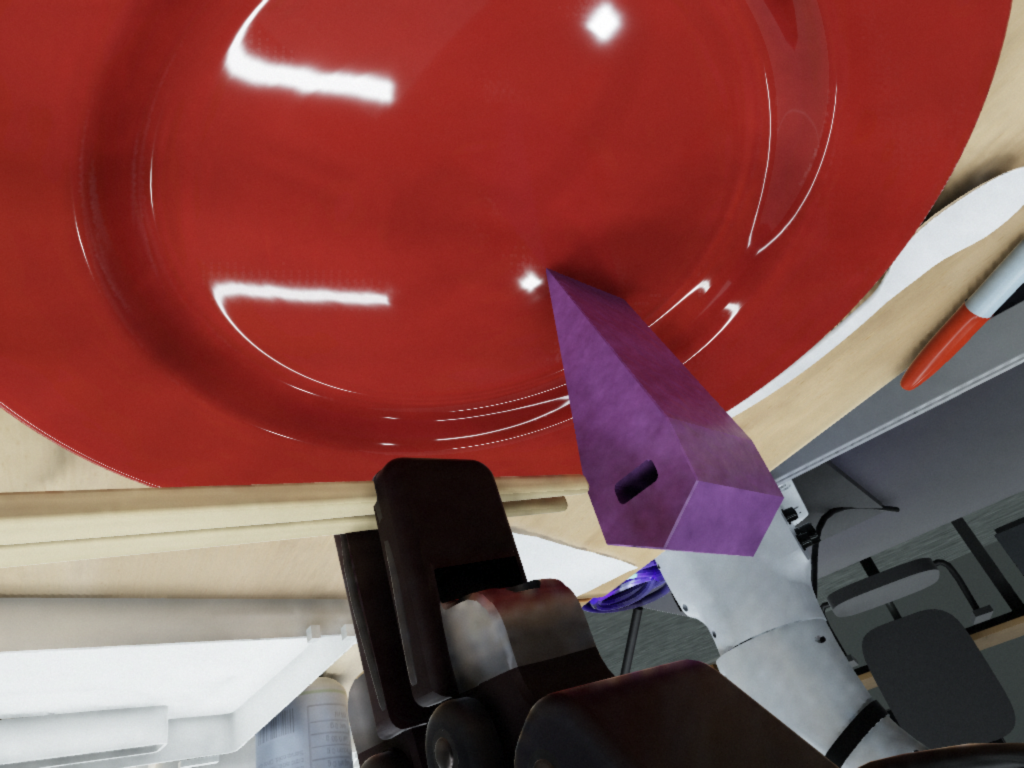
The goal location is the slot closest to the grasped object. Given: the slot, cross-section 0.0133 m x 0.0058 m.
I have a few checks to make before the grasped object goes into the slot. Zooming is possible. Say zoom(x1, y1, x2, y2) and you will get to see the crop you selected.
zoom(490, 390, 700, 600)
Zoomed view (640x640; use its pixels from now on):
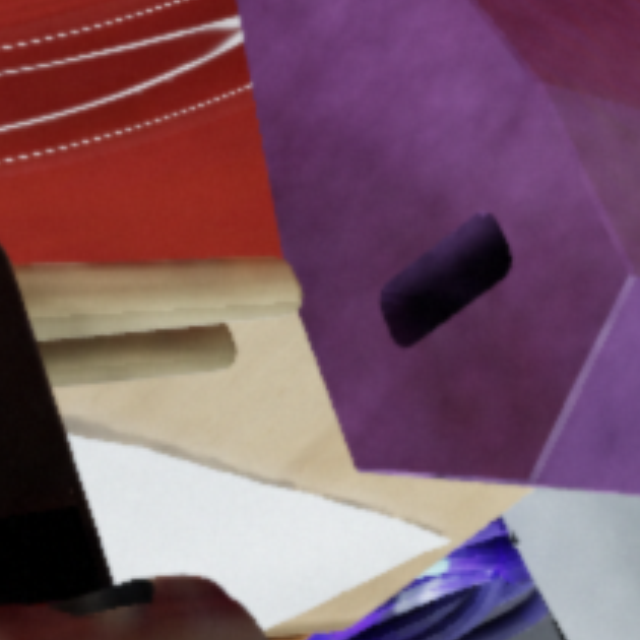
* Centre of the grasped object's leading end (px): x=250, y=314
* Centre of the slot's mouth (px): x=443, y=280
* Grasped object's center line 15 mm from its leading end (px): x=96, y=324
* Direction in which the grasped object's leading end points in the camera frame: [0.75, 0.06, 0.65]
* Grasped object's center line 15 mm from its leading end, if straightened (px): x=92, y=291
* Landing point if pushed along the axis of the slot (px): x=421, y=339

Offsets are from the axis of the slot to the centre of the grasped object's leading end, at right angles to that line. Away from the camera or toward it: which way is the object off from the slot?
away

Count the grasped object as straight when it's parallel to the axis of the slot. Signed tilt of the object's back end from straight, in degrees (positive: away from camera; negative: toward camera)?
-2.8°

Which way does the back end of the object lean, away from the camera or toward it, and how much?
Toward the camera, 2.8 degrees.

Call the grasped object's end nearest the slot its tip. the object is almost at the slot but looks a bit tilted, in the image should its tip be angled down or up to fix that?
its tip should be angled down.

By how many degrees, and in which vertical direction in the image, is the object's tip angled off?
8.3° up
